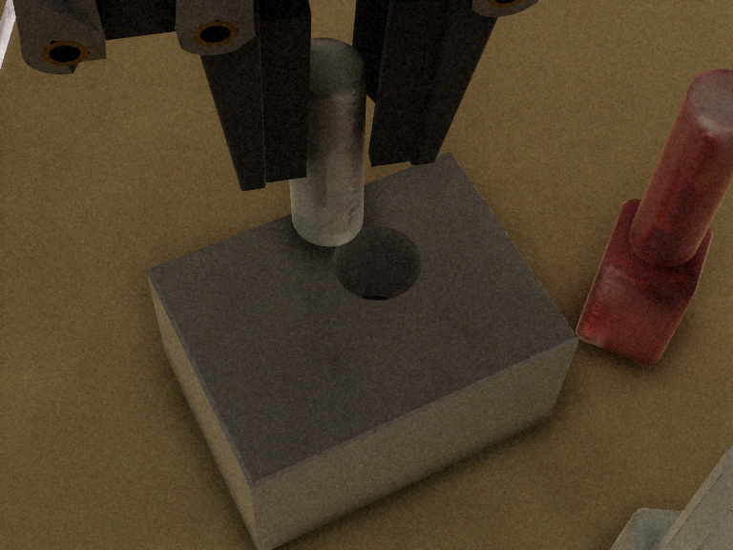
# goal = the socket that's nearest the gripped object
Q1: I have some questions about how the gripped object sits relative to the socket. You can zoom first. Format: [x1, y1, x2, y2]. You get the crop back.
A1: [160, 0, 560, 400]
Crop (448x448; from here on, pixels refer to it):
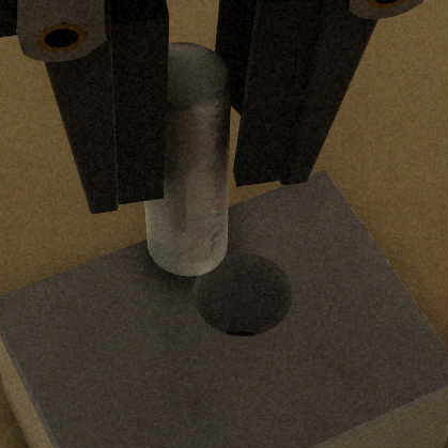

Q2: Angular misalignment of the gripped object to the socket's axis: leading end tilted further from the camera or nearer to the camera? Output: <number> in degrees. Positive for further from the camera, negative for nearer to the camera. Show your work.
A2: If it were straight, the gripped object would be seen about 35° from end-on
It's seen about 36° from end-on
Its upper end leans 36 - 35 = 1° further from the camera, so its leading end points nearer to the camera
Answer: -1

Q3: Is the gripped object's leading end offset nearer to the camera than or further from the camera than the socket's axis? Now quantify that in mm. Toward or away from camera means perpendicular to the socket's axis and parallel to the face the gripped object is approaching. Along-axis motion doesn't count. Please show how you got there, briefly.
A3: Leading end at x=187, y=248, socket at x=242, y=293
Gap along the axis ≈ 3.0 mm
Pushed straight in, it lands at x=187, y=257
Its miss has a component of 33.9 px further from the camera
Scale that way ≈ 4.45 px/mm
Offset = 33.9 / 4.45 = 7.6 mm
Answer: 7.6 mm further
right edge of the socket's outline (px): x=292, y=295
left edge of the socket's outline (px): x=192, y=291
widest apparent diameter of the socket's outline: 100 px
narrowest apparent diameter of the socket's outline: 82 px
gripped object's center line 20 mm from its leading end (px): x=188, y=180
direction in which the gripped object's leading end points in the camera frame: [-0.03, 0.55, 0.83]
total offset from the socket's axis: 13.1 mm
